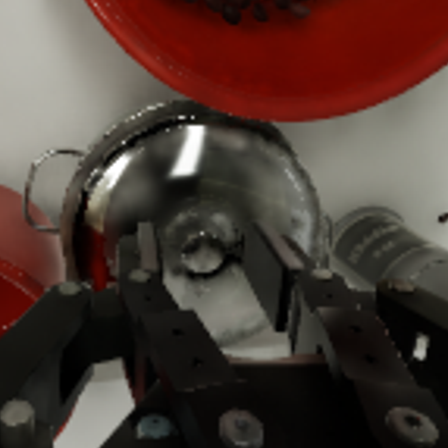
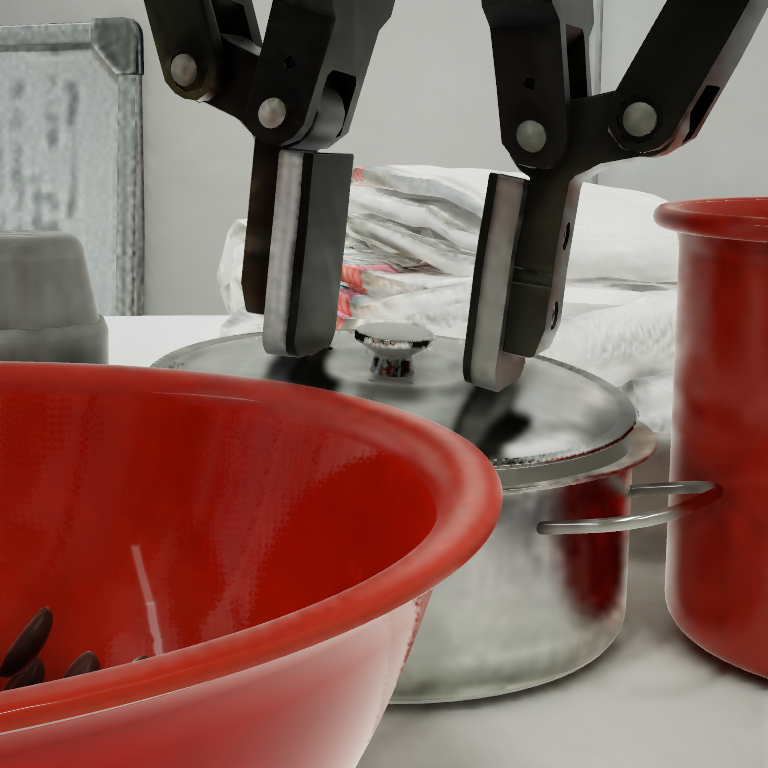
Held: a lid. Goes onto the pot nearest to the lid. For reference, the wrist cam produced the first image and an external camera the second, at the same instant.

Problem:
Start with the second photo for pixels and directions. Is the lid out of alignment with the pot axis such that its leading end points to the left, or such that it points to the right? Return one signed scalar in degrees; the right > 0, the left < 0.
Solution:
-4.0
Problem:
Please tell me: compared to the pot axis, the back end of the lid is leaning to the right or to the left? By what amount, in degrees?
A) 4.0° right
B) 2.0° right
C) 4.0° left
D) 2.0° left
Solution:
A
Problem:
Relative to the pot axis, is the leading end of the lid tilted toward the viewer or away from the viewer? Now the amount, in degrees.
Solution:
5.3° away
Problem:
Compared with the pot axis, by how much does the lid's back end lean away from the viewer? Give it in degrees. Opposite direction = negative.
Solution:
-5.3
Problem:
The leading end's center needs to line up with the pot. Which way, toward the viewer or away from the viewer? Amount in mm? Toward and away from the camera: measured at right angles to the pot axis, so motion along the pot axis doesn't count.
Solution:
2.4 mm toward
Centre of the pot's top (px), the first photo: (189, 228)
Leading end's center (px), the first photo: (197, 240)
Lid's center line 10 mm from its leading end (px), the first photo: (203, 251)
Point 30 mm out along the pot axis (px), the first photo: (213, 264)
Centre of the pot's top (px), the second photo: (394, 431)
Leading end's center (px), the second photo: (390, 391)
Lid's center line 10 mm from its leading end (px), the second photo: (394, 340)
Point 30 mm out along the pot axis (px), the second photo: (394, 273)
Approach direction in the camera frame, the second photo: [0.00, 0.98, 0.18]
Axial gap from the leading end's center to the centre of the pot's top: 7.2 mm
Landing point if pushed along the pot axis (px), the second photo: (390, 428)
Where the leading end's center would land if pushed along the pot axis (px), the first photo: (192, 233)
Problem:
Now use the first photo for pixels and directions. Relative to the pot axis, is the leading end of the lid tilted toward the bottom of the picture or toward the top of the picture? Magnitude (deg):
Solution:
3.6° down
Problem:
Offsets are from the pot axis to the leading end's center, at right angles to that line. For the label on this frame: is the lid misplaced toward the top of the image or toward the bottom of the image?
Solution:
Bottom
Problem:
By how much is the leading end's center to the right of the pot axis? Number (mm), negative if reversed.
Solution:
1.5
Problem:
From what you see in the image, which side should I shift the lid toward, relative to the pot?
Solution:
The left
